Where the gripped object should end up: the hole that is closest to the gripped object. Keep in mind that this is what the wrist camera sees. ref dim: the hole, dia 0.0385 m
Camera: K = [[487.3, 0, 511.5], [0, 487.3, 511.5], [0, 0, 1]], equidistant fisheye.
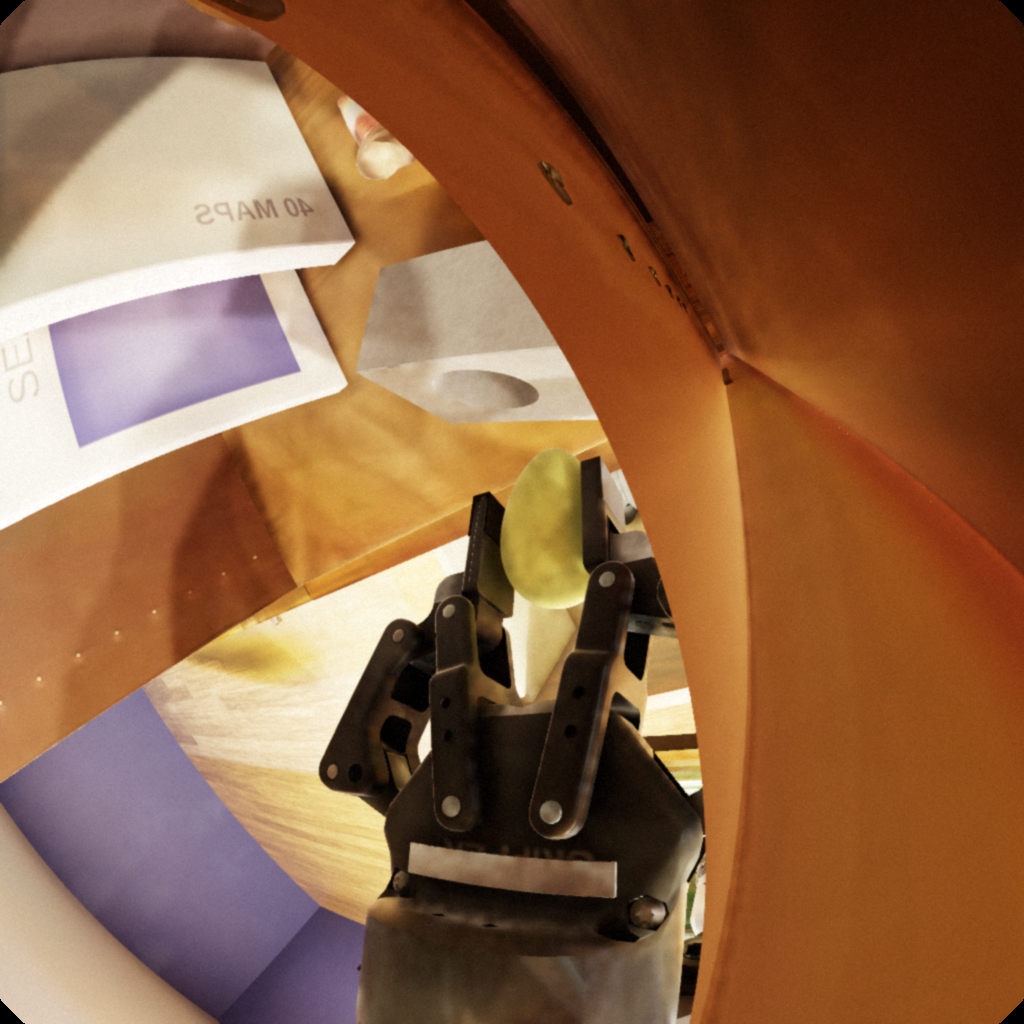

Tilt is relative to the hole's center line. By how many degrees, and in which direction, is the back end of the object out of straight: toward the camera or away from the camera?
3.2°, toward the camera

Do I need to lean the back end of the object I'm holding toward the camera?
No.

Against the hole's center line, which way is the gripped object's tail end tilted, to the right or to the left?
Right

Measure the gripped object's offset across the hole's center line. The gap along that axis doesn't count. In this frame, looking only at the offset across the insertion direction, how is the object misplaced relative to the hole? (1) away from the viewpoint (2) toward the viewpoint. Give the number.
2

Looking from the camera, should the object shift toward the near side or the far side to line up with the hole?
Far side

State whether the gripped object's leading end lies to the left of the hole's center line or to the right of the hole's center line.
Right

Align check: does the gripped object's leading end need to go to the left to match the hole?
Yes
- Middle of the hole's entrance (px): (485, 391)
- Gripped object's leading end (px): (554, 449)
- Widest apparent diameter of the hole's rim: 108 px
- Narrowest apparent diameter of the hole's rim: 37 px
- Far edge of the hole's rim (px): (486, 407)
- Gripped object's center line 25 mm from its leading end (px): (556, 521)
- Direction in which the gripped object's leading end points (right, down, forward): [-0.01, -0.99, 0.16]
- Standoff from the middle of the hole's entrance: 0.019 m
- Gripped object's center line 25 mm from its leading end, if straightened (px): (546, 521)
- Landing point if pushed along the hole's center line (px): (559, 397)
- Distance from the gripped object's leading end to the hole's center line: 0.026 m
